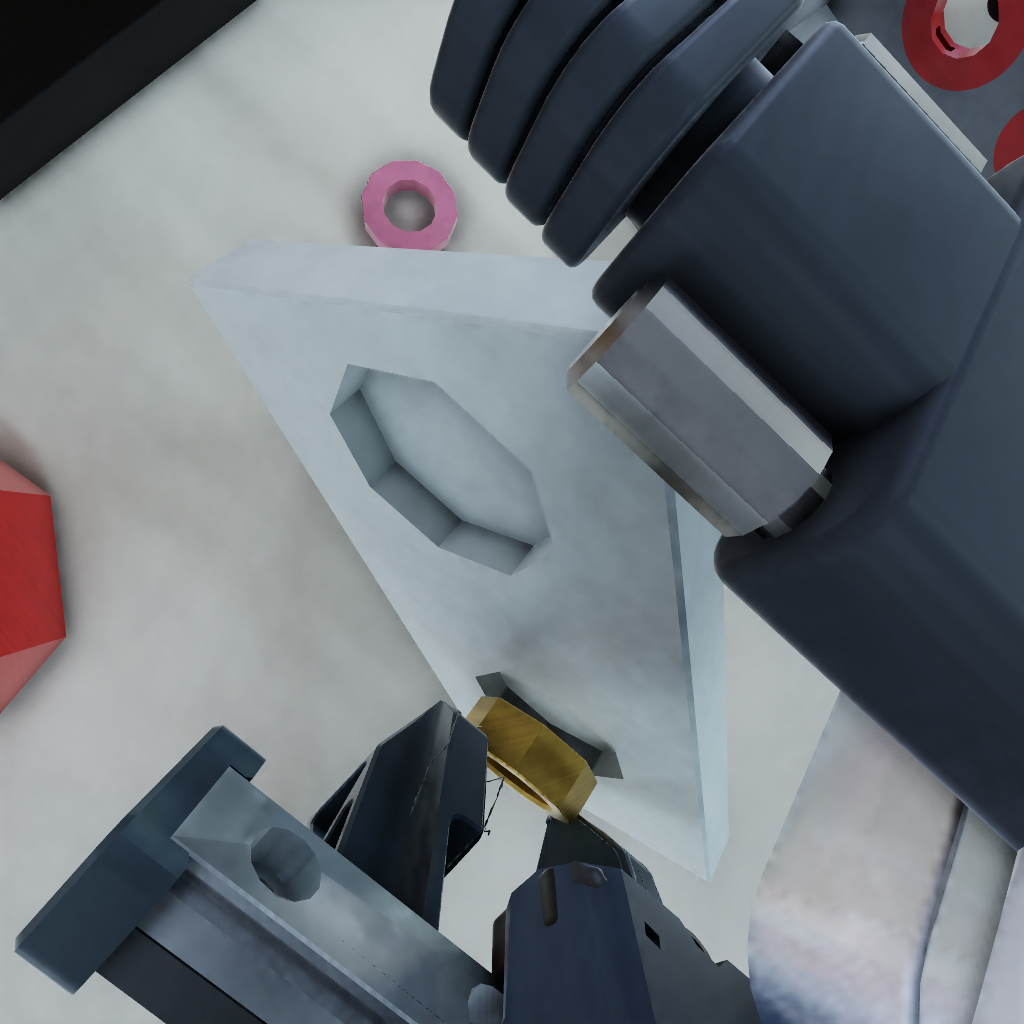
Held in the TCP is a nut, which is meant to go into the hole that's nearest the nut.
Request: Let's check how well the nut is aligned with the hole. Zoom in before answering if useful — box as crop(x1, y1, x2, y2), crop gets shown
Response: crop(400, 600, 690, 890)
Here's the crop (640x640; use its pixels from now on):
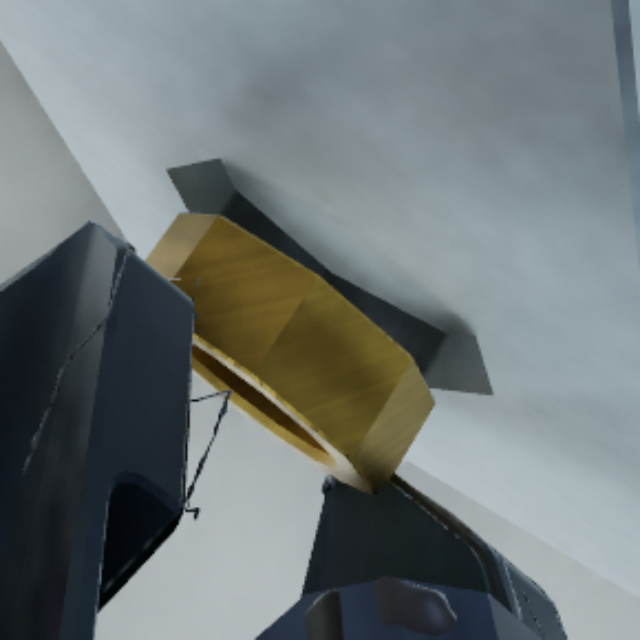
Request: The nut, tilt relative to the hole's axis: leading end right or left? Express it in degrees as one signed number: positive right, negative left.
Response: +2
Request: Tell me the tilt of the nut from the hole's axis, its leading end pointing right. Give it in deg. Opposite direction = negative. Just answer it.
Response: +2
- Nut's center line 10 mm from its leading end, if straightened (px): (247, 397)
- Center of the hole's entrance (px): (324, 279)
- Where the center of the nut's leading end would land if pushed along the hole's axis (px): (314, 288)
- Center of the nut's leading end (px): (305, 303)
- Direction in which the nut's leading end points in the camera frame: [0.58, -0.71, 0.41]
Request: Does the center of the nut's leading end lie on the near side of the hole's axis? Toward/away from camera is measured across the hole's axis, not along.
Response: No
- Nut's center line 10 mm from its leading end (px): (244, 396)
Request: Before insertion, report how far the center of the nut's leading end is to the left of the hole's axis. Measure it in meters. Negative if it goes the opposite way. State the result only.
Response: +0.0003
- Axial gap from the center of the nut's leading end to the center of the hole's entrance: 0.0016 m
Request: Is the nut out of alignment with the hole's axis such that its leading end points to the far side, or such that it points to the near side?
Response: Near side
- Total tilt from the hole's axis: 5 degrees
